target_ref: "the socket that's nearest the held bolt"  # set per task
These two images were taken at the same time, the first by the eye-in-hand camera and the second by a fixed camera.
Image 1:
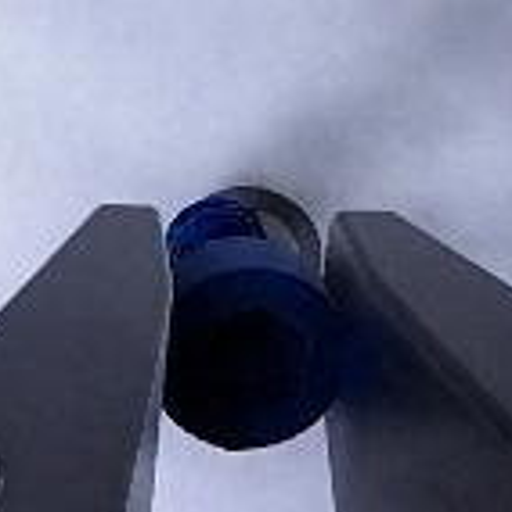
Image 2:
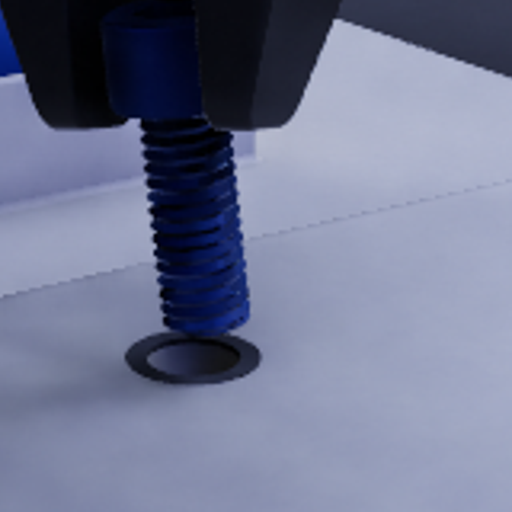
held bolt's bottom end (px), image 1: [213, 244]
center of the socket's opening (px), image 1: [245, 258]
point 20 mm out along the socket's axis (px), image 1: [239, 343]
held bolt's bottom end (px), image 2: [207, 320]
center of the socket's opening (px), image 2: [193, 356]
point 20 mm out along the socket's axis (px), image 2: [195, 148]
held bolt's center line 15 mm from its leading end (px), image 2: [189, 160]
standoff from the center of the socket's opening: 5.1 mm
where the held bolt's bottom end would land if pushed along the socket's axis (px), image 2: [207, 372]
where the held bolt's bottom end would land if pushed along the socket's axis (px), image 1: [216, 226]

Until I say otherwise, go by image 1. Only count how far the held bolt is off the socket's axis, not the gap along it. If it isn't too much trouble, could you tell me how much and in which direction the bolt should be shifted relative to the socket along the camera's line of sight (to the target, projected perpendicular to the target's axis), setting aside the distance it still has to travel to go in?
2.6 mm away from the camera

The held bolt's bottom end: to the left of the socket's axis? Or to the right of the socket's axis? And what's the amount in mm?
2.6 mm left

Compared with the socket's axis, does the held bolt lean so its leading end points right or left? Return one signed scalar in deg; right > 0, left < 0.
-7

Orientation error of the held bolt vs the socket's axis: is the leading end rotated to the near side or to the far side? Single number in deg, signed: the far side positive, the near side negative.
+3

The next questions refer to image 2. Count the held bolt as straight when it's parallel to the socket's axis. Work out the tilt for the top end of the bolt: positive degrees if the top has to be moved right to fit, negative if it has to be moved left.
+7°

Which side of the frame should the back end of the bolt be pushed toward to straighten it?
Right
